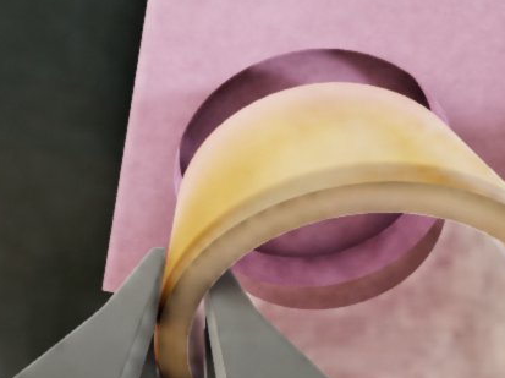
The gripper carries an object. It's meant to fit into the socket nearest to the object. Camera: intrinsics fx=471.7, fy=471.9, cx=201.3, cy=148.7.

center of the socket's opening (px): [310, 183]
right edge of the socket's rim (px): [454, 146]
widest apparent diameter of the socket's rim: 283 px
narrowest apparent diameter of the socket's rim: 236 px
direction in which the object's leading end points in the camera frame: [0.05, -0.45, 0.89]
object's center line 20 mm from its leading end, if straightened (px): [334, 266]
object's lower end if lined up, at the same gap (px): [317, 207]
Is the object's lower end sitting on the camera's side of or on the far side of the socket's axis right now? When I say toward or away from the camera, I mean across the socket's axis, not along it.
far side
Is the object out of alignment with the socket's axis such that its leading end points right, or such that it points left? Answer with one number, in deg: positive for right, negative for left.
0
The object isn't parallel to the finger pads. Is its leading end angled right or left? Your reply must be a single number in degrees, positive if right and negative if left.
3
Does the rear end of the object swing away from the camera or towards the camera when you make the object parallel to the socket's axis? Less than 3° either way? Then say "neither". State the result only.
neither
